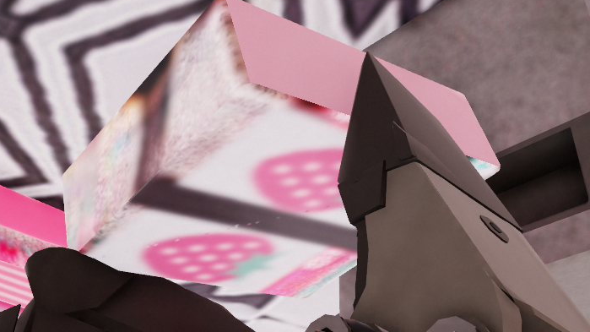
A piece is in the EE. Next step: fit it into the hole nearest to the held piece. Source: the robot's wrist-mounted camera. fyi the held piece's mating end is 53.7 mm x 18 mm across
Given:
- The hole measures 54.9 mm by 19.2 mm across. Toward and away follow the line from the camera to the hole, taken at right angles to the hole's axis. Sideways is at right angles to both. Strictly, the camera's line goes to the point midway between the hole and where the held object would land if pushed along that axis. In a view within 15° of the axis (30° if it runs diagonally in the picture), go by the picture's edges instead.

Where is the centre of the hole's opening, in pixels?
(466, 208)
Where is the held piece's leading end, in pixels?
(381, 204)
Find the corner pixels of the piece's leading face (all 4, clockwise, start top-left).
(285, 231), (467, 96), (504, 169), (304, 301)
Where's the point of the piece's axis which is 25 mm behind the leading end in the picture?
(299, 174)
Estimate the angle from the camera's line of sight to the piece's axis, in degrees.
40
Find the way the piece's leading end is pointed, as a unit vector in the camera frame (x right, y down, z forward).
[0.71, 0.27, 0.65]
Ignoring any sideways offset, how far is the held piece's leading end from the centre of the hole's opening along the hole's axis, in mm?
27 mm
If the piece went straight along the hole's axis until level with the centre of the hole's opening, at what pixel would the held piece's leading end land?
(455, 251)
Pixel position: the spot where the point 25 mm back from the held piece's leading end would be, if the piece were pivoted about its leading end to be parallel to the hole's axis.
(298, 151)
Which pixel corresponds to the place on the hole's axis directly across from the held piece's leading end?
(395, 158)
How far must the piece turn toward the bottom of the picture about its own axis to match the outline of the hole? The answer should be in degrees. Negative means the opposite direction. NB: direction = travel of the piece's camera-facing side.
11
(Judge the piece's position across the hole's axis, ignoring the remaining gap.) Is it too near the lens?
Yes
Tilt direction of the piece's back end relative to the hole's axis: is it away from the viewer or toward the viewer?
Toward
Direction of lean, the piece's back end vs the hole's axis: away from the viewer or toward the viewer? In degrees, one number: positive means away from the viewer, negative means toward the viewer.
-8
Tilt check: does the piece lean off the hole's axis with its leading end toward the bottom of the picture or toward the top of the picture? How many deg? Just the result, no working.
8 degrees up
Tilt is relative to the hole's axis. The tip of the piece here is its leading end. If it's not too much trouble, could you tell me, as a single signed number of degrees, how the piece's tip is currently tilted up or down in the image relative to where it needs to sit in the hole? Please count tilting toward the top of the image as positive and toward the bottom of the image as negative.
+8°
